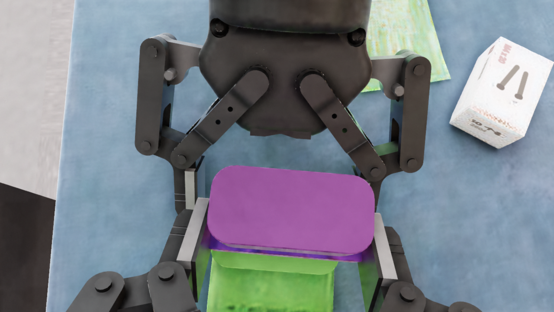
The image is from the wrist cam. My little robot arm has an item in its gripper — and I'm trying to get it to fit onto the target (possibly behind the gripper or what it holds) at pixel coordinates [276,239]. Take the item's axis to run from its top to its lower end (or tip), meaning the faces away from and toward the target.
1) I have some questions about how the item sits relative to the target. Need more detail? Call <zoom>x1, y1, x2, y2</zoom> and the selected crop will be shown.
<zoom>160, 82, 390, 312</zoom>
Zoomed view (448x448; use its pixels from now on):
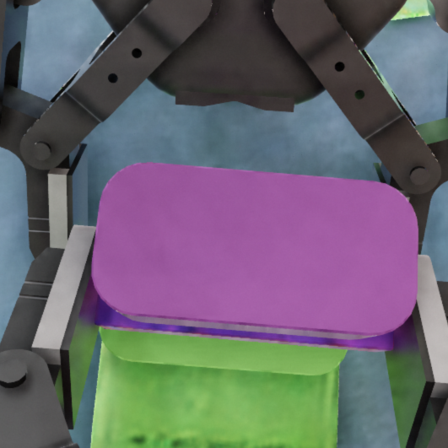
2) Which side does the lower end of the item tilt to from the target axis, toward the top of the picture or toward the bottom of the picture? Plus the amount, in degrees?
0 degrees
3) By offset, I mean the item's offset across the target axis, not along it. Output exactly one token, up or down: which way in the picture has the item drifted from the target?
up
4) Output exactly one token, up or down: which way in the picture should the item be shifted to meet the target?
down
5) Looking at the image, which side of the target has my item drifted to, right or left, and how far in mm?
Right, 4 mm
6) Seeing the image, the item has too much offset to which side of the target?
The right
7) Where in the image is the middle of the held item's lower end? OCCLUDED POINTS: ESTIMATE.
(245, 272)
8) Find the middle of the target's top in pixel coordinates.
(226, 306)
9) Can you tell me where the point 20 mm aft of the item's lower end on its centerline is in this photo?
(249, 261)
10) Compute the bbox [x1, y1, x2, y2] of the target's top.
[101, 242, 352, 376]
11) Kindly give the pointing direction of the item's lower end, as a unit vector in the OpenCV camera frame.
[-0.02, 0.27, 0.96]
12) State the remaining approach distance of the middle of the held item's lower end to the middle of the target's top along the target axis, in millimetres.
Can't tell exactly when looking along the axis: about 0 to 17 mm. A side view would help.
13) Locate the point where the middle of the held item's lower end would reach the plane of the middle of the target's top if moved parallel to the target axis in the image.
(244, 274)
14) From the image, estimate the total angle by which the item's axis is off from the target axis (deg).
0 degrees
